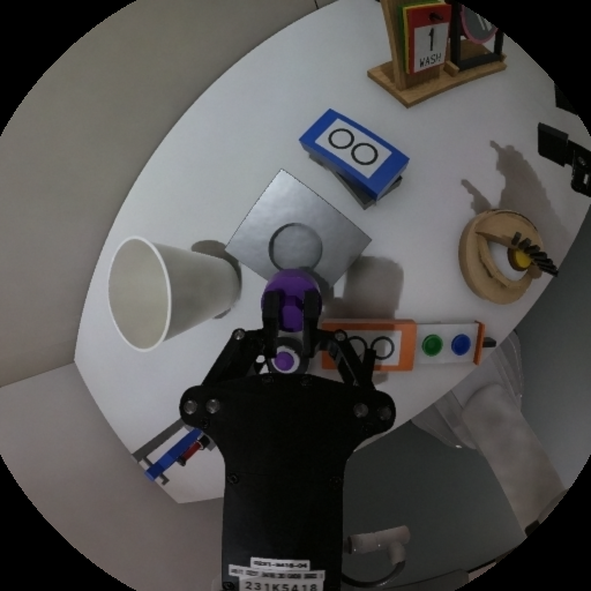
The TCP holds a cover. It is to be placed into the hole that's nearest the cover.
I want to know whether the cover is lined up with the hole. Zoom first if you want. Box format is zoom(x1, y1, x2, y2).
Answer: zoom(230, 190, 410, 370)
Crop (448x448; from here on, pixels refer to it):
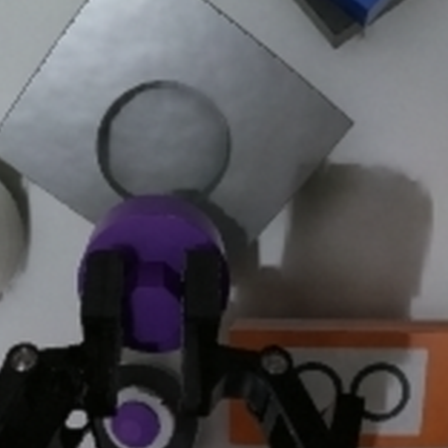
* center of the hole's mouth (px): (163, 147)
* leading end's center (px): (155, 260)
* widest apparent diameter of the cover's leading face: 138 px
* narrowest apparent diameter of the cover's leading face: 127 px
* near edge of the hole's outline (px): (168, 80)
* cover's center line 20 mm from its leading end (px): (153, 291)
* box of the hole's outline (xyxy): [96, 80, 230, 211]
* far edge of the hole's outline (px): (158, 211)
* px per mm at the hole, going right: 3.3
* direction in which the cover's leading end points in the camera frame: [0.01, -0.38, 0.93]
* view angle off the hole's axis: 11°

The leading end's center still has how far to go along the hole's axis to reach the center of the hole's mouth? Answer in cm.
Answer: Hard to tell when looking along the axis: roughly 1.1 to 2.9 cm. A side view would settle it.
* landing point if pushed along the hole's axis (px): (157, 228)

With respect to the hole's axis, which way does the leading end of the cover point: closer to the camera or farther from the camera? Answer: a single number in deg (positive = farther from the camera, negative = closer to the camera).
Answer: 1

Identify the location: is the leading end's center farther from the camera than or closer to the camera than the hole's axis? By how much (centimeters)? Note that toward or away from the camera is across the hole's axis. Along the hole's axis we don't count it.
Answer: 2.6 cm farther

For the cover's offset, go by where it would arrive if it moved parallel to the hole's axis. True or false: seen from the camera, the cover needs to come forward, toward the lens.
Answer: True
